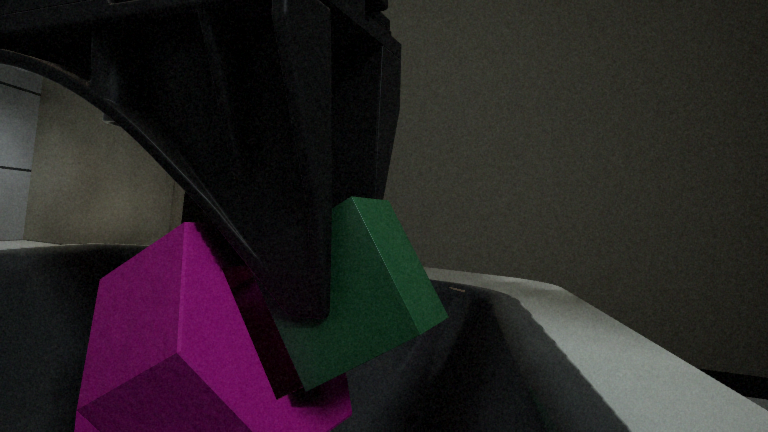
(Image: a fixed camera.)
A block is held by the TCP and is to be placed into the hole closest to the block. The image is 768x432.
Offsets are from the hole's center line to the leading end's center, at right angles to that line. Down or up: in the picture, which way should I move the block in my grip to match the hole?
up
